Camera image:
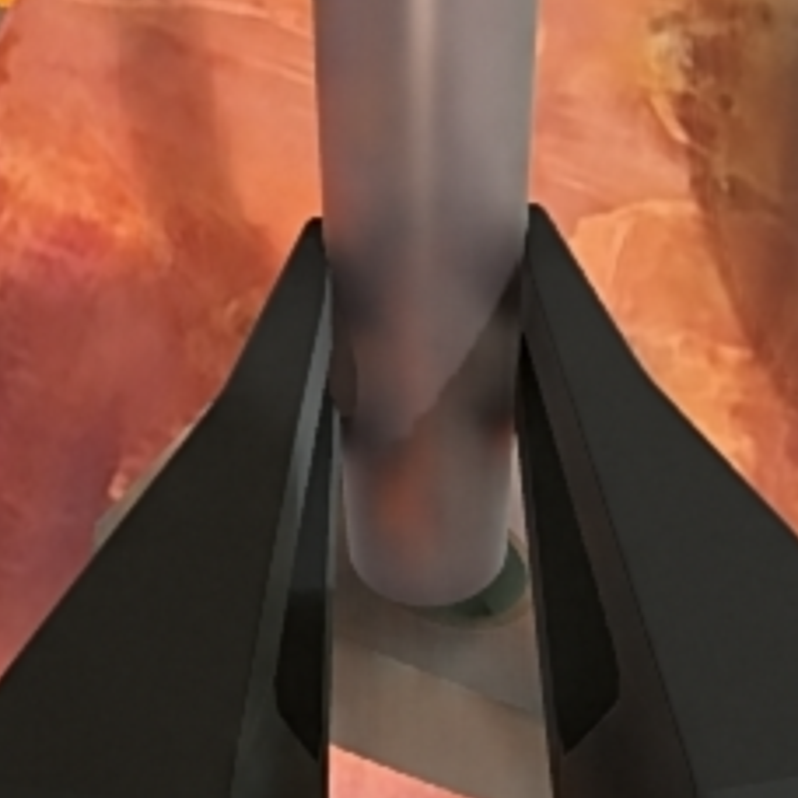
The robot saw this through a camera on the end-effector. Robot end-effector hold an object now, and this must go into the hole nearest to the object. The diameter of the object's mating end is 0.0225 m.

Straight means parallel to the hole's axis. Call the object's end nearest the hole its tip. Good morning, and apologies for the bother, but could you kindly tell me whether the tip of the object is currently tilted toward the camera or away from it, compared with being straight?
Away
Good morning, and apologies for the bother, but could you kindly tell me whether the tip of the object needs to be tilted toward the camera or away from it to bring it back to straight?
Toward
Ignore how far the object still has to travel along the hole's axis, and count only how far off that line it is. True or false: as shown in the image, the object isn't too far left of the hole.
False
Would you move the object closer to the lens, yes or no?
No
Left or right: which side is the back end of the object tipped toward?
Left
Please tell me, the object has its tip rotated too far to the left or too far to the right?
Too far to the right.
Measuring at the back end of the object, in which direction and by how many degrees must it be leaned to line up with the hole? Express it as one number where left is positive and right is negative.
-14.7°
